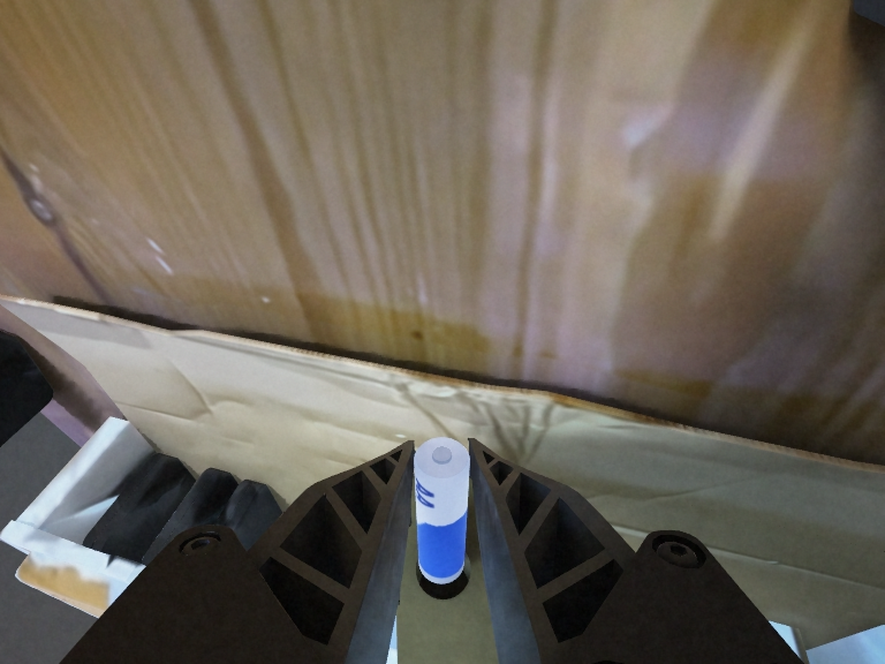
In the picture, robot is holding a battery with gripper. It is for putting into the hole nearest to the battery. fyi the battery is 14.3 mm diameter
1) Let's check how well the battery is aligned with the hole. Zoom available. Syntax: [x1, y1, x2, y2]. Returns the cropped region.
[360, 420, 540, 600]
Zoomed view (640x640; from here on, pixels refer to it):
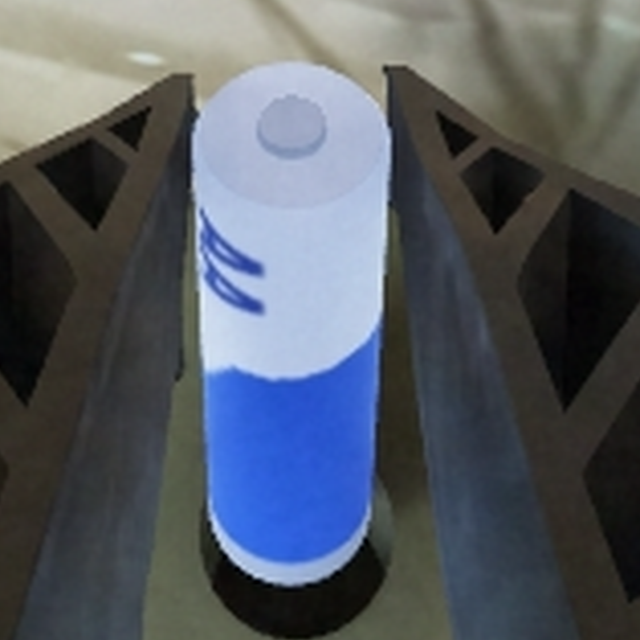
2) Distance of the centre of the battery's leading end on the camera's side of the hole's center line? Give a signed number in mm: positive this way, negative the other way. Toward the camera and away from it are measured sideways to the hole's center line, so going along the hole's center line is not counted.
0
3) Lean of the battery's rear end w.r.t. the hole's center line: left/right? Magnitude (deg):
2° right
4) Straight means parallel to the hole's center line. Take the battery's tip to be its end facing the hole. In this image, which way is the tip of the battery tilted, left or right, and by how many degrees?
Left, 2 degrees
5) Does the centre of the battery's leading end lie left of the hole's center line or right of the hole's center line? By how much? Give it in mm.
0 mm
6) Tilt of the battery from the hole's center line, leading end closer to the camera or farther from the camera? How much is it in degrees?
11° closer
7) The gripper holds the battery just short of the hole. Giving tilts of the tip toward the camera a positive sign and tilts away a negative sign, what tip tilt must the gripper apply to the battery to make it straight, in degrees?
-11°
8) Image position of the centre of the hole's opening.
(296, 529)
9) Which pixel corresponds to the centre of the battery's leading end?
(290, 507)
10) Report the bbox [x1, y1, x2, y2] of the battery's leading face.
[209, 431, 370, 591]
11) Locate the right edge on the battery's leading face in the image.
(370, 504)
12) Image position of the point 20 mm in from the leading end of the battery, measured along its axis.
(290, 373)
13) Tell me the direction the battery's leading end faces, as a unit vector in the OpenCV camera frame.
[0.00, 0.84, 0.55]
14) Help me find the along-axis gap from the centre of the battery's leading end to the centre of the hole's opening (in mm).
6
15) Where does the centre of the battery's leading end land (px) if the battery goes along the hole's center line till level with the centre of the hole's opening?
(291, 529)
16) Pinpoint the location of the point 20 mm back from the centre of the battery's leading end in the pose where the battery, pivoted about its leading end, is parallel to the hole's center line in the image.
(285, 419)
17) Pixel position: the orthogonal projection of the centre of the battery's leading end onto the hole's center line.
(295, 508)
